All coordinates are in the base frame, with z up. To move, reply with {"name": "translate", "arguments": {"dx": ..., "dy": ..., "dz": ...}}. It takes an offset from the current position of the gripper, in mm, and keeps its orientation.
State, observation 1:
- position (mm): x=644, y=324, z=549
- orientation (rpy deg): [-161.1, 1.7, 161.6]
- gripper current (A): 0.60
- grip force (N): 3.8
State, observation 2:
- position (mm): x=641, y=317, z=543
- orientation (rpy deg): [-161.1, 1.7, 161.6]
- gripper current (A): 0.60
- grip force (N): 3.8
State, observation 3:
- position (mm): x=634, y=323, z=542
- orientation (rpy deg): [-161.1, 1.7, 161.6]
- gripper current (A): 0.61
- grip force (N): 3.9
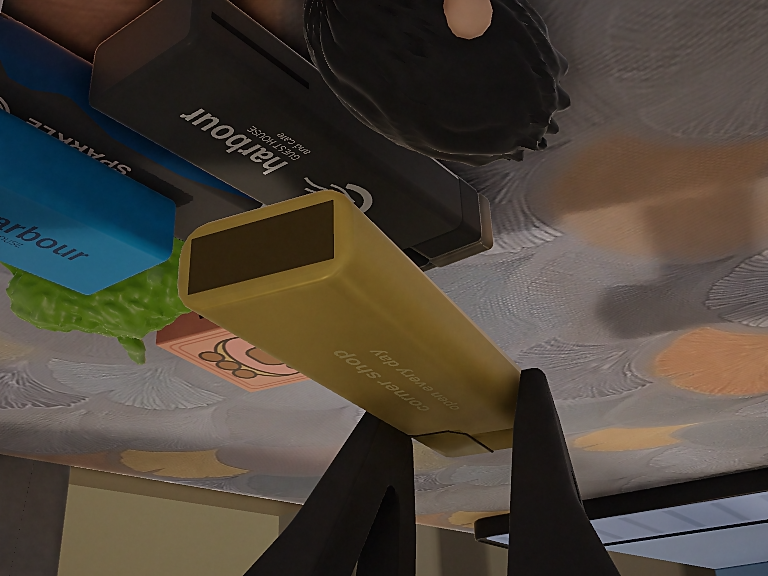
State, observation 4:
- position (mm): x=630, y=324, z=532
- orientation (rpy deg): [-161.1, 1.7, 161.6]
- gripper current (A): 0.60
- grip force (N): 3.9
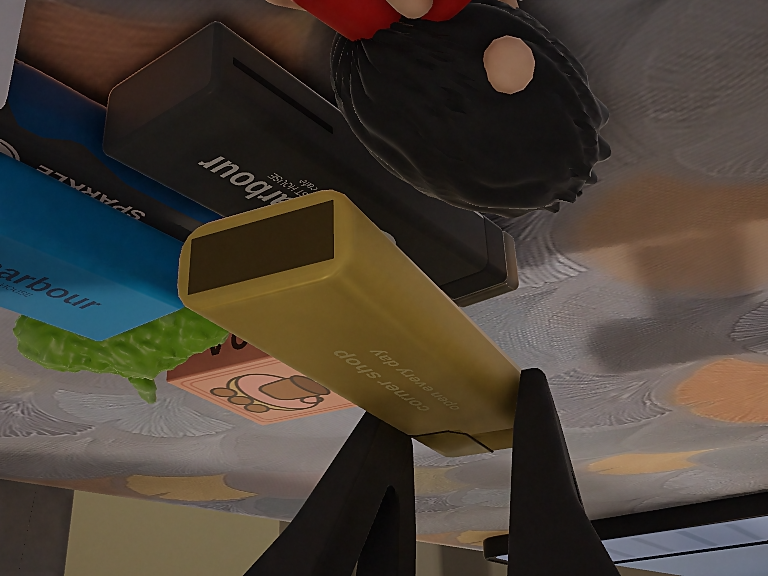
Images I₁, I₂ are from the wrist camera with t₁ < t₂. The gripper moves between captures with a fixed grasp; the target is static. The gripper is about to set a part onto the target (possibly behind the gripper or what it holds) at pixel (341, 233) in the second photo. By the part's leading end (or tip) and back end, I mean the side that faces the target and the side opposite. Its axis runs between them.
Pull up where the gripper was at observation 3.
x=634, y=323, z=542

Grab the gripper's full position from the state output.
x=630, y=324, z=532

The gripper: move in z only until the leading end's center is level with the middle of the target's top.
{"name": "translate", "arguments": {"dx": 0, "dy": 0, "dz": -18}}

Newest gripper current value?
0.60 A
